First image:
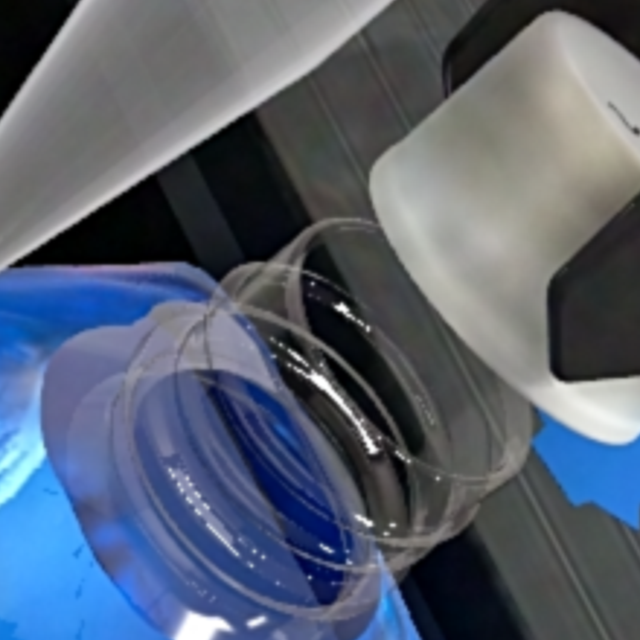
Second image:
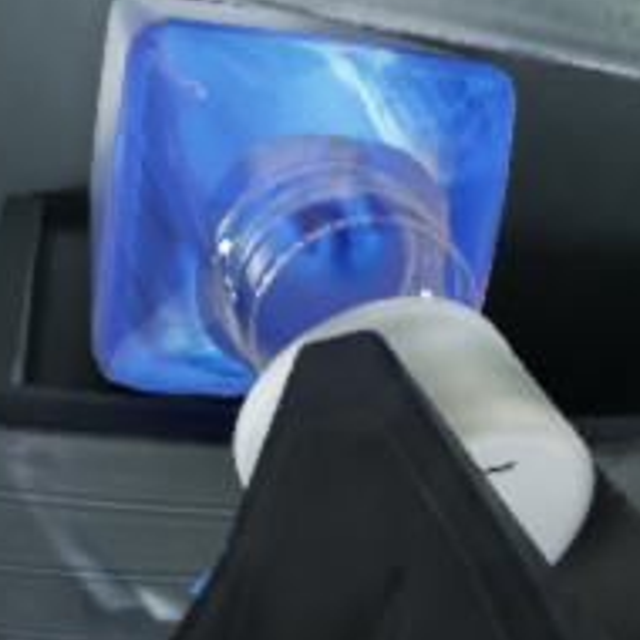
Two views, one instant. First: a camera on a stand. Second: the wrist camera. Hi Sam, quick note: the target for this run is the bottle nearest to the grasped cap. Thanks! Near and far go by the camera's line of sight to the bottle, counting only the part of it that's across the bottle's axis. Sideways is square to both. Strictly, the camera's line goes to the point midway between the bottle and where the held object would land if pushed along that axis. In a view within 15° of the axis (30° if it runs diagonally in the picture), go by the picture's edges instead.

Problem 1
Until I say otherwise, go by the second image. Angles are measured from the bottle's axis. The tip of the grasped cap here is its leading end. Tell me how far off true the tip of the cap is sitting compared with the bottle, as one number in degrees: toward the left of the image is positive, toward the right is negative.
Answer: 6°
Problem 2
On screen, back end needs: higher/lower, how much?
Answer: Higher, 13°
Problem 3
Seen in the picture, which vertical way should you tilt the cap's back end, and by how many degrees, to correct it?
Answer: Up, 13°
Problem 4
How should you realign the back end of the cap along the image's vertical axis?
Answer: Tilt it up
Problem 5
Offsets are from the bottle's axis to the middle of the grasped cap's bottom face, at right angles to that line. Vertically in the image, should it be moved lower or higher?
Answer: Higher
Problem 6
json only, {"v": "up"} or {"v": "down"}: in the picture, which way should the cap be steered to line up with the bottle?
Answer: {"v": "up"}
